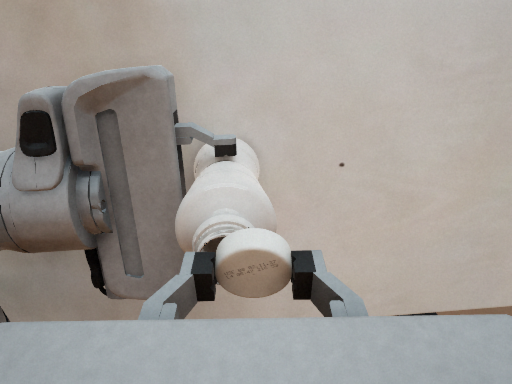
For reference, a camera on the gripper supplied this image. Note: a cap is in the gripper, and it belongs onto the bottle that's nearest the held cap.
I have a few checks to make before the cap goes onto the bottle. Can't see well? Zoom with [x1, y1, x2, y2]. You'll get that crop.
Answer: [160, 160, 360, 360]
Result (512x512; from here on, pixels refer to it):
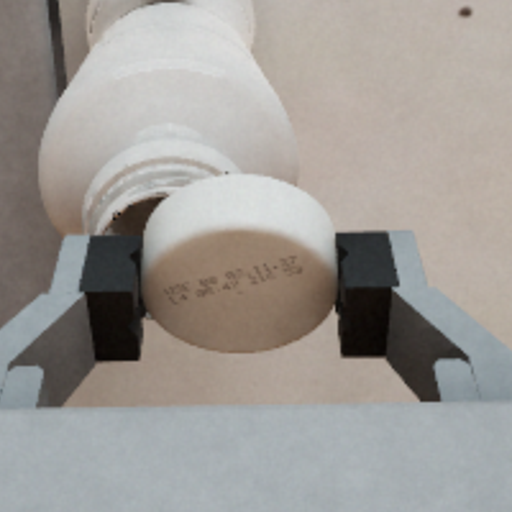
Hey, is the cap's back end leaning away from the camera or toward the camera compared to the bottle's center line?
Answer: away
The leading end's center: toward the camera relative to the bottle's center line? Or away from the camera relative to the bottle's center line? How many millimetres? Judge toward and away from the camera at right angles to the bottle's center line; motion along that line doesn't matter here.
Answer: toward, 8.4 mm
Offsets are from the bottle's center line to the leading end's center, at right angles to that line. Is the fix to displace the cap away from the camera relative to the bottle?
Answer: Yes
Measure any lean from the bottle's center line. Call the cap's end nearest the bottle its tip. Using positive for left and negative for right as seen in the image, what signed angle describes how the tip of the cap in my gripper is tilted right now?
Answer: -5°
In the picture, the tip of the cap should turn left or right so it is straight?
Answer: left
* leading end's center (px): [239, 244]
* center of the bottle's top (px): [169, 258]
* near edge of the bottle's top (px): [164, 189]
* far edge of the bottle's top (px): [174, 323]
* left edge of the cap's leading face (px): [143, 245]
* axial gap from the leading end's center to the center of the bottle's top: 9.9 mm
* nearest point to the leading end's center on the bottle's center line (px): [169, 285]
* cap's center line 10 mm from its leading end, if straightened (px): [243, 272]
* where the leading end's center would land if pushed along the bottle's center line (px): [236, 219]
